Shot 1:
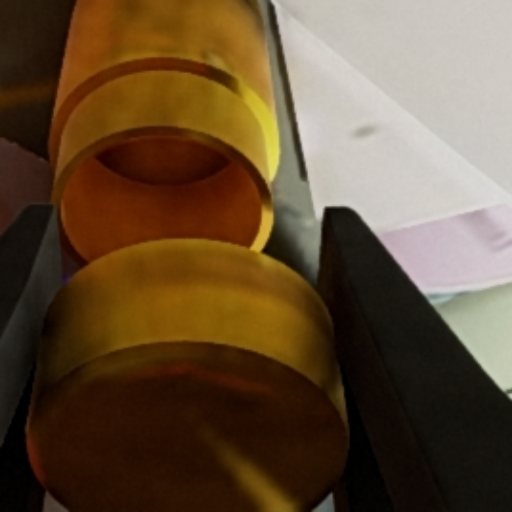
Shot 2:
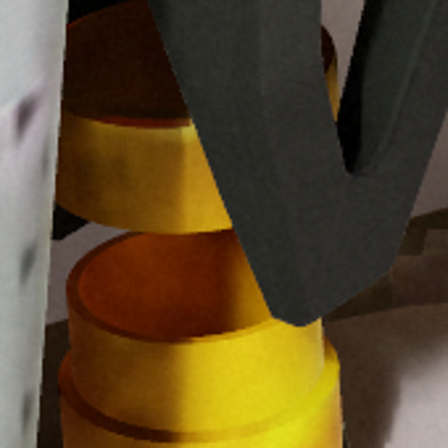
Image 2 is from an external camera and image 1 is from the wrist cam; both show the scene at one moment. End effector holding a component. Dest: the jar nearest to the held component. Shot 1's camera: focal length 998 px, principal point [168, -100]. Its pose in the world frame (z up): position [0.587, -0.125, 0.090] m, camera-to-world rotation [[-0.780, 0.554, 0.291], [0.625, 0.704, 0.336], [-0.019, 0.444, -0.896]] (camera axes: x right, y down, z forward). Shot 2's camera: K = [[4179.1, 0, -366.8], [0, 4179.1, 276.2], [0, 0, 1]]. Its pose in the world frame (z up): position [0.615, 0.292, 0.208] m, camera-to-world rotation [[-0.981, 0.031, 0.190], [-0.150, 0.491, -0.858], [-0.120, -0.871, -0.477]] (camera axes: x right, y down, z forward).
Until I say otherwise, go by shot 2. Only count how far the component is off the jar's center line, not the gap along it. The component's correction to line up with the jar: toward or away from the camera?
Away
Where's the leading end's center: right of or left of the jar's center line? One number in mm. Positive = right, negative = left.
0.6
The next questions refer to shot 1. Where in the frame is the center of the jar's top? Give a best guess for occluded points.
[161, 214]
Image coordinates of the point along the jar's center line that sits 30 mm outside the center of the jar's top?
[152, 477]
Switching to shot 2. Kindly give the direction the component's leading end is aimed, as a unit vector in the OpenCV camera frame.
[0.13, 0.87, 0.48]
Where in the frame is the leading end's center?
[190, 160]
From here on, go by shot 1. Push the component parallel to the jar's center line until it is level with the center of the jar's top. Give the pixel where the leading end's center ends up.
[188, 231]
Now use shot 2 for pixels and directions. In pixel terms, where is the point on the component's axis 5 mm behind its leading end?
[186, 113]
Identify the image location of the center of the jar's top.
[191, 280]
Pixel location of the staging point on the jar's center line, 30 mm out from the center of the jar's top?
[174, 2]
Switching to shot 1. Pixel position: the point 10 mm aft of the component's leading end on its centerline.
[186, 443]
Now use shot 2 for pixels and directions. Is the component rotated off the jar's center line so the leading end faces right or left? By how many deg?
Right, 1 degree
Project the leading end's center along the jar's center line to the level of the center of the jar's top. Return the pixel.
[198, 299]
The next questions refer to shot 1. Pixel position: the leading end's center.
[187, 346]
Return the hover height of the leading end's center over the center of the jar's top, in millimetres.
15.2 mm
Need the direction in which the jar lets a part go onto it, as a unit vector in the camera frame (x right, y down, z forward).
[0.02, -0.44, 0.90]
